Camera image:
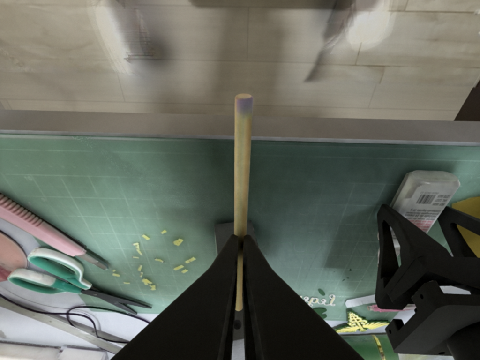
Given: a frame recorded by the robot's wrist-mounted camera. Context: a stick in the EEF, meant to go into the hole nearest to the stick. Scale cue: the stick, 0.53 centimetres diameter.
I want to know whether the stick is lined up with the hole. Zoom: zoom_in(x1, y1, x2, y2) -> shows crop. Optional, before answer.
zoom_in(200, 260, 300, 360)
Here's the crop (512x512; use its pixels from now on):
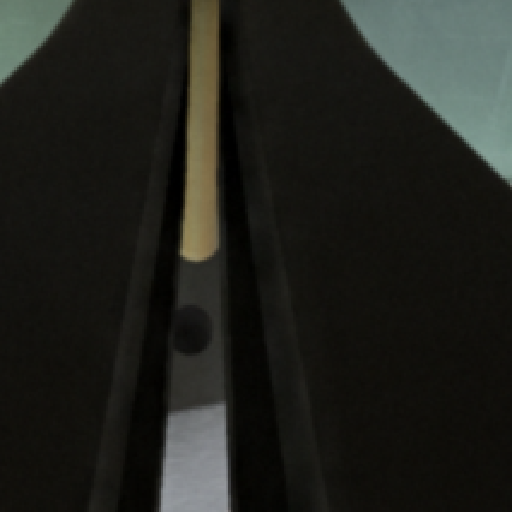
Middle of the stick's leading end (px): (196, 239)
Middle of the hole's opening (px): (190, 329)
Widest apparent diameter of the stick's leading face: 47 px
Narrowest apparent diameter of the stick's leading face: 45 px
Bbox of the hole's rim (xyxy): [166, 304, 213, 355]
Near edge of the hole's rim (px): (189, 355)
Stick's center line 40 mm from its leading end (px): (201, 41)
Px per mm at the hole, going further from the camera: 8.1
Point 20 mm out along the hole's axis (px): (191, 259)
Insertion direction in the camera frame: [-0.01, 0.79, 0.61]
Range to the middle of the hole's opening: 19.5 cm
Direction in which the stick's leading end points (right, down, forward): [-0.02, 0.79, 0.61]
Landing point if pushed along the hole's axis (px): (194, 345)
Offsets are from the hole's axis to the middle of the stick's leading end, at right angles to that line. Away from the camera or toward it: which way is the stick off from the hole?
toward
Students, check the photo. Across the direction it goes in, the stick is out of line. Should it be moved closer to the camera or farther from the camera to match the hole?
Farther
